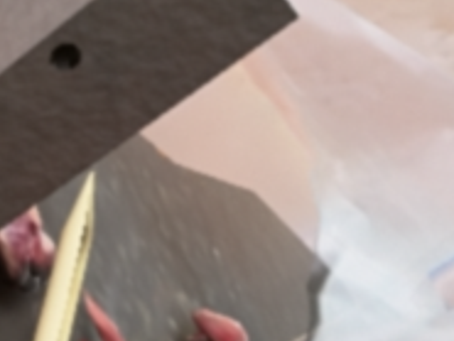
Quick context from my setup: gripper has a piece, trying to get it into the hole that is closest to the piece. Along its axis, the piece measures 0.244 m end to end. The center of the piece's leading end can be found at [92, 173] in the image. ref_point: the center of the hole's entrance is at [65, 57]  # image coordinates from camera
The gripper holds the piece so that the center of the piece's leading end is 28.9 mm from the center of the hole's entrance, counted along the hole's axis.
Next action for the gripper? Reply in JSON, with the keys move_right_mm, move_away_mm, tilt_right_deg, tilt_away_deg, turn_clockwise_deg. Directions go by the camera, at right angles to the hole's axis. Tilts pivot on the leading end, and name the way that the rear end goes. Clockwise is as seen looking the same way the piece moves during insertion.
{"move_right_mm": 0.9, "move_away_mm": -2.7, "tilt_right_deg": 18, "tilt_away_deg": 8, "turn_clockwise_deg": 0}
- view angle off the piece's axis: 40°
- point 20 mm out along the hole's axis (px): [84, 126]
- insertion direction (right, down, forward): [-0.16, -0.75, 0.64]
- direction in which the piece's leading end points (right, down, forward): [0.17, -0.71, 0.68]
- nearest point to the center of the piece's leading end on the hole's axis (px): [94, 160]
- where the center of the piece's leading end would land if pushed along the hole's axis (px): [64, 69]
